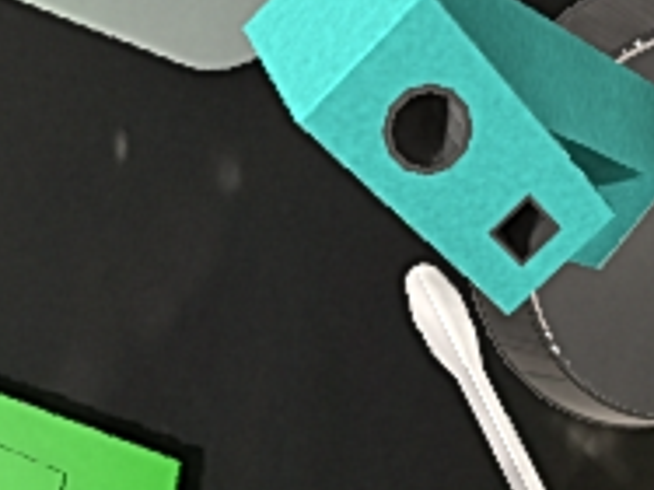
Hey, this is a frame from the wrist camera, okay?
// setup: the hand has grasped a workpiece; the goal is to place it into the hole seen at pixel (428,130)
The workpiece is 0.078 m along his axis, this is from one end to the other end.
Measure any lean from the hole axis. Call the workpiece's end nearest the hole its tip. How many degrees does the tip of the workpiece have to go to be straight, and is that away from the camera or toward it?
2°, away from the camera

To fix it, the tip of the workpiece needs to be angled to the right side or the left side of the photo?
It needs to be angled to the left side.

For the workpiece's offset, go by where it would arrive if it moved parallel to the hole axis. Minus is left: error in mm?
-9.0 mm

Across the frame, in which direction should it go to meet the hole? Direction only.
right

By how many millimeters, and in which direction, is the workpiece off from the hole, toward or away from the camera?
4.3 mm toward the camera
